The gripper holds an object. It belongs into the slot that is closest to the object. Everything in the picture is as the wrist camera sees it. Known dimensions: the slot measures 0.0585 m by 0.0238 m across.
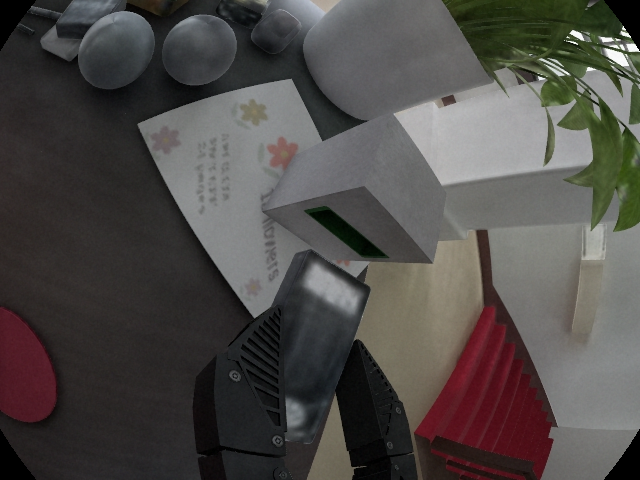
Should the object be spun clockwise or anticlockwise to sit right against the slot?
clockwise
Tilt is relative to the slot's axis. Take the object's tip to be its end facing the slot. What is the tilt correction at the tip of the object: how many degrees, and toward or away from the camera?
5° toward the camera
